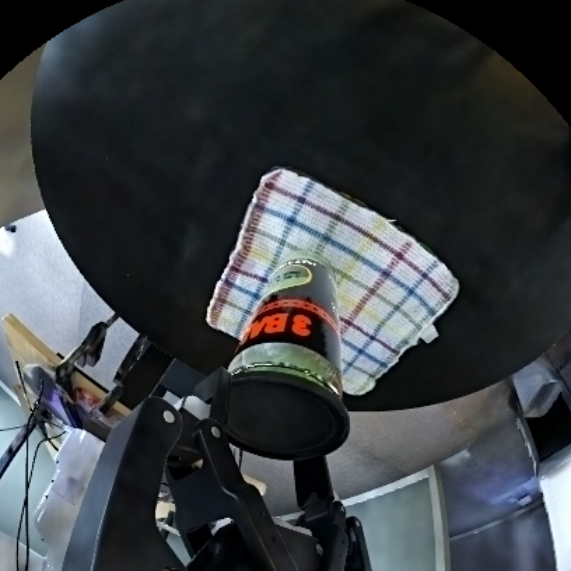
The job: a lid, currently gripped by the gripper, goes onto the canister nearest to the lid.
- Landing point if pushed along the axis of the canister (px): (277, 414)
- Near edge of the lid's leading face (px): (286, 371)
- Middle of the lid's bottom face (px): (276, 420)

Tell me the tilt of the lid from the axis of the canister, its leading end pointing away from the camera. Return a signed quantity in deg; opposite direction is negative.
-3

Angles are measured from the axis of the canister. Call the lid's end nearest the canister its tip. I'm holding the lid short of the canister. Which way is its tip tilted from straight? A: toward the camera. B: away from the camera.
A
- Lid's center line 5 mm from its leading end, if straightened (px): (274, 428)
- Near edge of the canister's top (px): (288, 366)
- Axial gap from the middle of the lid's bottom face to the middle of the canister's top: 4.8 mm
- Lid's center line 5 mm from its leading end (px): (274, 428)
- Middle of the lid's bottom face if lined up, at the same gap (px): (276, 421)
